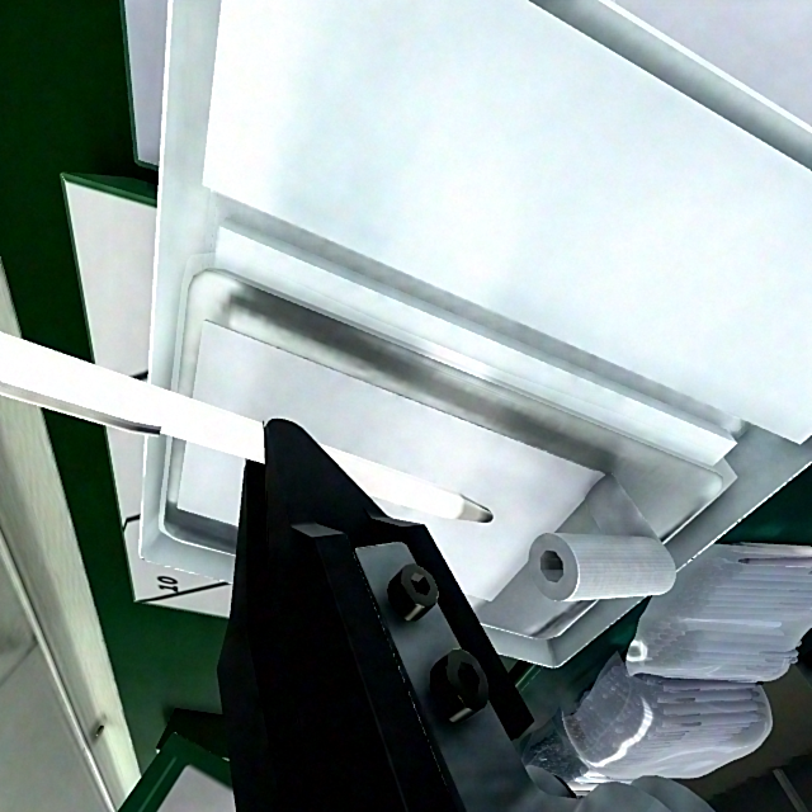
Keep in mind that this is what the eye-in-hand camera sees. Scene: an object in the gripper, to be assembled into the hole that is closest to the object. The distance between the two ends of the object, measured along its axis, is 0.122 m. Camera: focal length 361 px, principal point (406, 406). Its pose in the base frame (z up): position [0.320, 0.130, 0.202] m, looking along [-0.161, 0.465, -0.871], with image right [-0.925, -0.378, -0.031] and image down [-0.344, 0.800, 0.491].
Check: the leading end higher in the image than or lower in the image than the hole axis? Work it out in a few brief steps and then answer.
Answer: Leading end at (489, 517), hole at (551, 566)
Gap along the axis ≈ 26.6 mm
Pushed straight in, it lands at (556, 521)
Its miss has a component of 45.3 px toward the top of the picture
Scale that way ≈ 3.4 px/mm
Offset = 45.3 / 3.4 = 13.3 mm
=> higher

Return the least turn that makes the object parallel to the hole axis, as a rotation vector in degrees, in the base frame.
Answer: [-3, -4, 11]

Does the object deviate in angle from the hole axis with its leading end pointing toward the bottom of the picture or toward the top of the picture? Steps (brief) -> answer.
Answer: Leading end at (489, 517)
50 mm back along its center line: (332, 465)
If it were straight, that would be at (316, 506)
The difference has a component of 38.8 px toward the top of the picture
At about 4.48 px/mm, that's 38.8 / 4.48 = 8.7 mm
Its tail end leans asin(8.7 / 50) = 10° that way, so its leading end points toward the bottom of the picture
=> down

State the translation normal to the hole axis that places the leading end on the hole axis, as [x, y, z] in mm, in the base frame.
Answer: [-2.6, 11.0, 8.0]

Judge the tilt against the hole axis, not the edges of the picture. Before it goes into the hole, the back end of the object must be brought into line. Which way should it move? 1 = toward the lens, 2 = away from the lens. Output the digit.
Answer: 2

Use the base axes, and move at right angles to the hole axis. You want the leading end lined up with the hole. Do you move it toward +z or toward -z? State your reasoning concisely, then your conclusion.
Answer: Move toward the bottom of the picture ≈ 13.3 mm, along [-0.25, 0.60, 0.76]
Move away from the viewer ≈ 3.8 mm, along [0.18, 0.80, -0.57]
z: 13.3 × 0.76 + 3.8 × -0.57 = 7.9 mm
=> +z

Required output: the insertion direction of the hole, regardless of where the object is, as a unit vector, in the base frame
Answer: [-0.95, 0.00, -0.31]

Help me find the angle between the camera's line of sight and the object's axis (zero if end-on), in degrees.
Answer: 46 deg

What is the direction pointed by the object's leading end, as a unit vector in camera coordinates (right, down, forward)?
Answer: [0.81, 0.37, 0.45]

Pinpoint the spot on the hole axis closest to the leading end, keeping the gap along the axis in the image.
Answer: (483, 566)
